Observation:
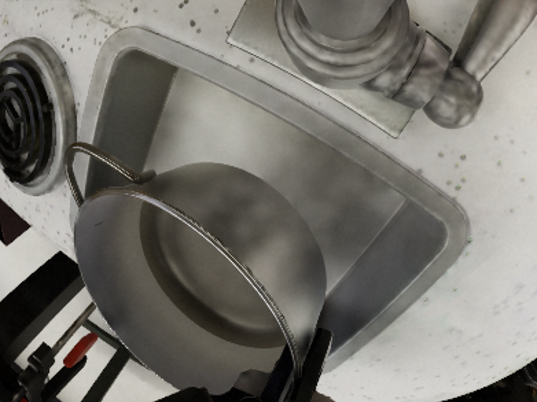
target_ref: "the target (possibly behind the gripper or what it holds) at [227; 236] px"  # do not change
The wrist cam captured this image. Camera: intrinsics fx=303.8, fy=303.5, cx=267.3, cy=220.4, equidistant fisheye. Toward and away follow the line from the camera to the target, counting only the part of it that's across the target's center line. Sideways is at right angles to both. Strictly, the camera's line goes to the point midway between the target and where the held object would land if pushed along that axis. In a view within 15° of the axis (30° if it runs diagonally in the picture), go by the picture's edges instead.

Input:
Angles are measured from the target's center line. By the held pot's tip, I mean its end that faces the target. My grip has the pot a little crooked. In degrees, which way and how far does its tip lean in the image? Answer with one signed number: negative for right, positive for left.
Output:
-10°
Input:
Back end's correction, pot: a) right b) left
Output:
a
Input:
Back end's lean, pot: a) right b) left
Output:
b
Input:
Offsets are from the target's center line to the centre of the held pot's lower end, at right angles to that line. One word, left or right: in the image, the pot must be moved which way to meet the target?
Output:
left
